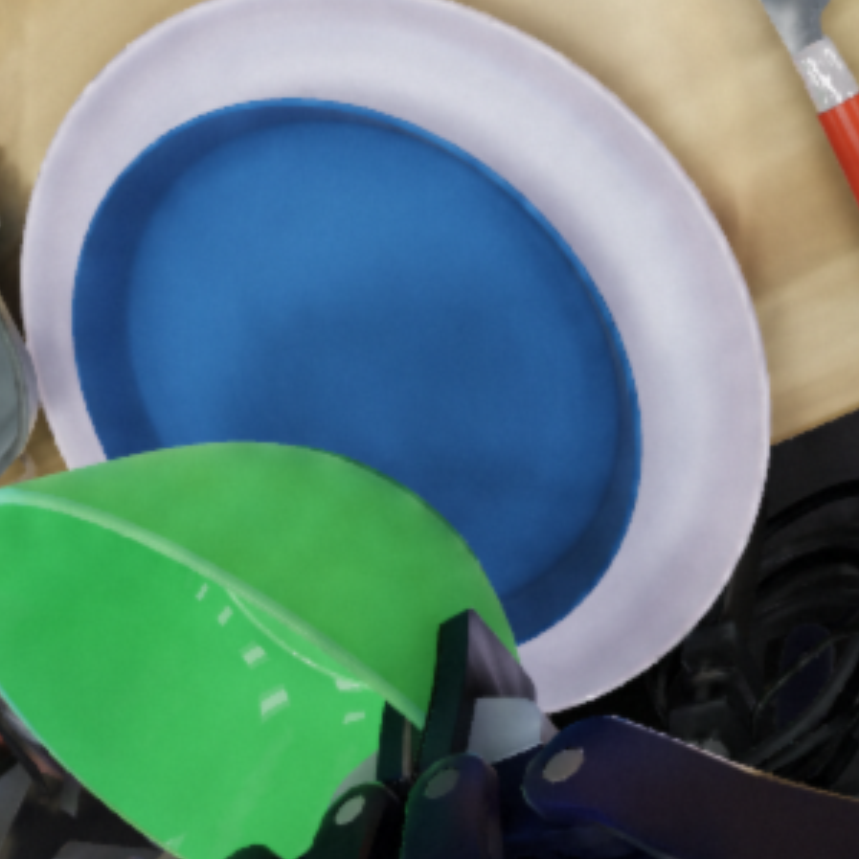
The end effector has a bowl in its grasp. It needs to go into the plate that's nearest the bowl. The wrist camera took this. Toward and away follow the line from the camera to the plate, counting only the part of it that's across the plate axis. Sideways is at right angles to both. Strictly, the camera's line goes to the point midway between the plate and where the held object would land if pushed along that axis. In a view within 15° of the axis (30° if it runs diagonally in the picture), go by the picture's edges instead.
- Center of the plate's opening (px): [316, 423]
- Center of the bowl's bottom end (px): [344, 574]
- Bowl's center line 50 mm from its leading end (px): [245, 712]
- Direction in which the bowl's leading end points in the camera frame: [0.47, -0.46, 0.75]
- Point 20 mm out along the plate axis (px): [282, 457]
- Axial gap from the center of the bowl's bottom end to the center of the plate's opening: 29.7 mm
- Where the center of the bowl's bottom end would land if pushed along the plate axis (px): [387, 515]
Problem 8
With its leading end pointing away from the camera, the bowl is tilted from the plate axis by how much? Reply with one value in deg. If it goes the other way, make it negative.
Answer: -7
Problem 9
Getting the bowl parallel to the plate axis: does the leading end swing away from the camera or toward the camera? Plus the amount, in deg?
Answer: Away, 7°
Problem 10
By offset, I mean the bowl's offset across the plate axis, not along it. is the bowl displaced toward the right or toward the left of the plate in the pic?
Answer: toward the right
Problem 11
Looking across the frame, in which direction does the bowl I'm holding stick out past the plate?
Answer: To the right.
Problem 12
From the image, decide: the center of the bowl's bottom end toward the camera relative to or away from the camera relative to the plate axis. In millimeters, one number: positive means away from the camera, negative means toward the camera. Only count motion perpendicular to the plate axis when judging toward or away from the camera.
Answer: 9.8
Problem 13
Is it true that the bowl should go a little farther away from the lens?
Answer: No
